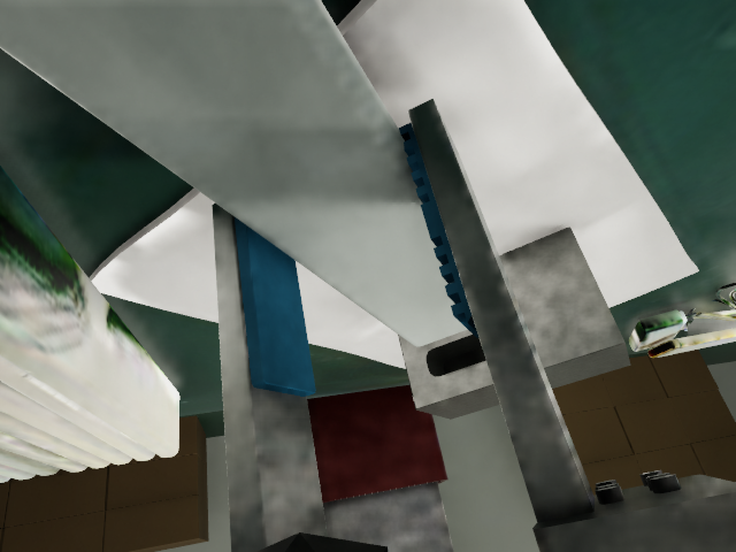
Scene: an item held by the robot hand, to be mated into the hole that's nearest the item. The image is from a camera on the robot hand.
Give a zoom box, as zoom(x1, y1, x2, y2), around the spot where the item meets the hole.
zoom(220, 100, 620, 500)
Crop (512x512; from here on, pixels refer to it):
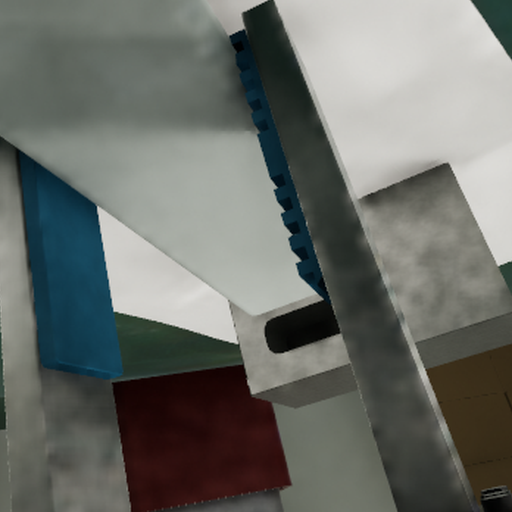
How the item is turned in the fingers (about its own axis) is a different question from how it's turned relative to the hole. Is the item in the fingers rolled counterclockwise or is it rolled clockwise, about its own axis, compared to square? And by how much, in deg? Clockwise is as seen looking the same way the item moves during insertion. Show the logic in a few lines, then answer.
Across its leading end, its midline runs from (242, 302) to (361, 257)
Square in the fingers, that would run from (241, 300) to (362, 259)
So it's rolled about 2° counterclockwise
Answer: counterclockwise, 2°
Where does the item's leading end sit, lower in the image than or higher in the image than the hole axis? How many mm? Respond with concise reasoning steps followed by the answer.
Leading end at (300, 280), hole at (320, 320)
Gap along the axis ≈ 21.0 mm
Pushed straight in, it lands at (320, 296)
Its miss has a component of 23.6 px up in the image
Scale that way ≈ 2.83 px/mm
Offset = 23.6 / 2.83 = 8.3 mm
Answer: higher, 8.3 mm
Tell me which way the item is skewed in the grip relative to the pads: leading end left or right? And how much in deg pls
0°
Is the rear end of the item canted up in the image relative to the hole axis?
yes
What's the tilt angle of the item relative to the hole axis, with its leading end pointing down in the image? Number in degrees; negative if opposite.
2
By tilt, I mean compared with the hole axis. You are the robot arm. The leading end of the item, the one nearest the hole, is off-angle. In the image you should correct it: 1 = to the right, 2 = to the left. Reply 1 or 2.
1
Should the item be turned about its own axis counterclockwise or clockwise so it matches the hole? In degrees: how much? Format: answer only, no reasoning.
clockwise, 1°
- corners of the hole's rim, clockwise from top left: (261, 322), (373, 281), (386, 317), (270, 357)
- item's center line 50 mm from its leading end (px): (244, 222)
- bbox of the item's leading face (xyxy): [237, 241, 368, 319]
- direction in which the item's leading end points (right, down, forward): [0.43, 0.37, 0.82]
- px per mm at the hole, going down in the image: 2.9
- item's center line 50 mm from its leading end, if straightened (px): (233, 229)
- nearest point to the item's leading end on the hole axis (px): (300, 306)
